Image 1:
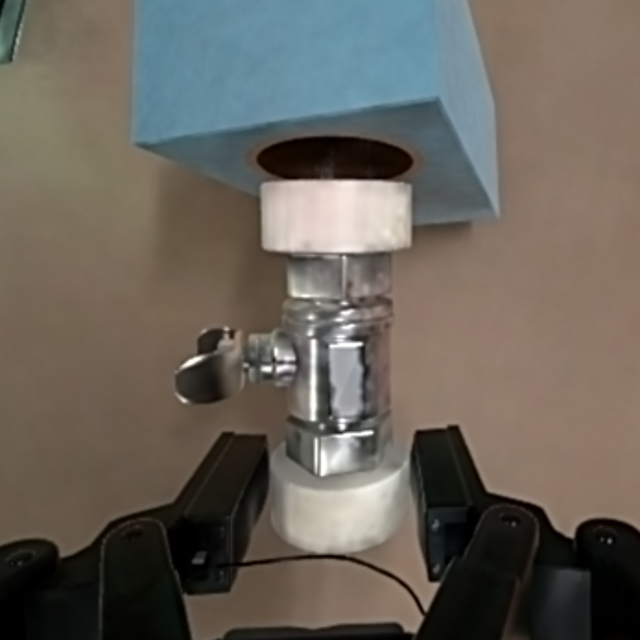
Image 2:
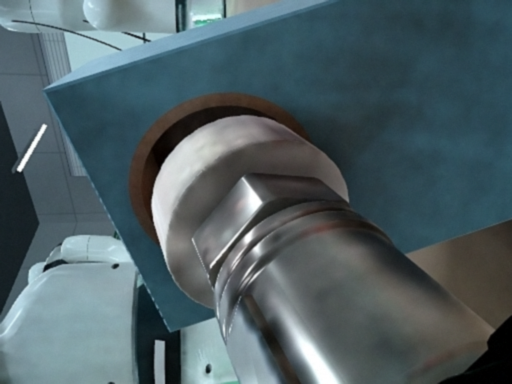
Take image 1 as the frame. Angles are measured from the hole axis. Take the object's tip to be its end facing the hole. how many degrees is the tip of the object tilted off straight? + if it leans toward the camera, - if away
+12°

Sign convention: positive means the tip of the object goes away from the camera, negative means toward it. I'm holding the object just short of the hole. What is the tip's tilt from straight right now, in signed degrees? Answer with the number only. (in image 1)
-12

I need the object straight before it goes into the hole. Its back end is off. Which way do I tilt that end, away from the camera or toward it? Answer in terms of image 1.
Toward the camera.

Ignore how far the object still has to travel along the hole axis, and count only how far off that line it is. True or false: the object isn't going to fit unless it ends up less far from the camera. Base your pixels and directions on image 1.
True
